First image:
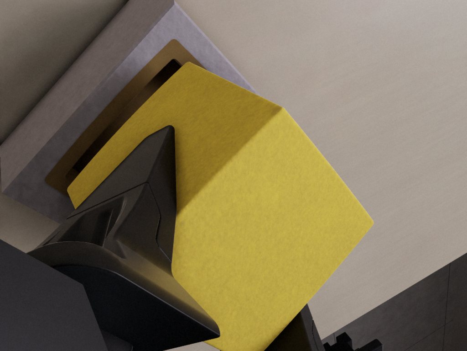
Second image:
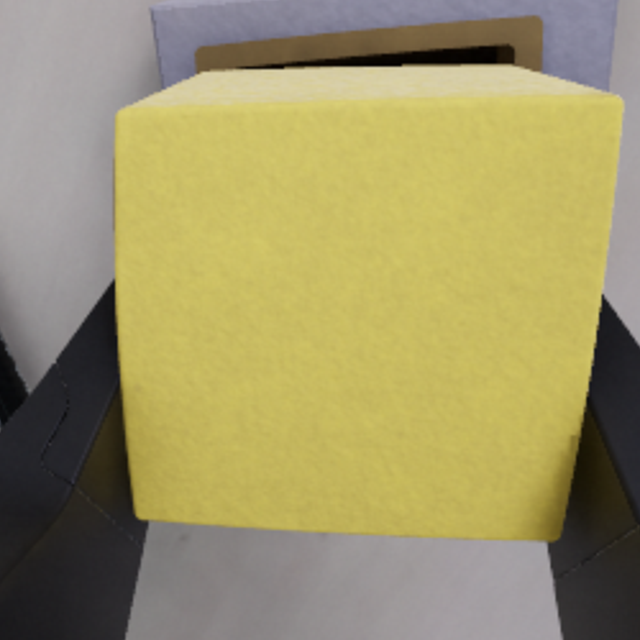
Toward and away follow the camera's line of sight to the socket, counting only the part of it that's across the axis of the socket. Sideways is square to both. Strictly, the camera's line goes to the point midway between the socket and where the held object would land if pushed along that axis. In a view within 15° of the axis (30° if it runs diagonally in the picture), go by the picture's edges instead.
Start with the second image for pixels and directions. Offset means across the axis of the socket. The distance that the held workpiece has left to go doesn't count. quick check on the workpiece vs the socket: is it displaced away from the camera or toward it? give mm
toward the camera, 0.9 mm
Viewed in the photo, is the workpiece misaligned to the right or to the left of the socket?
Left
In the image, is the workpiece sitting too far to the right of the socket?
No
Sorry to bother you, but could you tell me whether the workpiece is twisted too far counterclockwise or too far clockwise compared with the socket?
Clockwise
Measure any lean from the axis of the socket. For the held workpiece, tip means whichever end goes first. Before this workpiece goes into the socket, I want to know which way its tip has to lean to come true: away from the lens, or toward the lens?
Toward the lens
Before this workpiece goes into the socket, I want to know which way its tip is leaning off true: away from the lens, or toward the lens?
Away from the lens
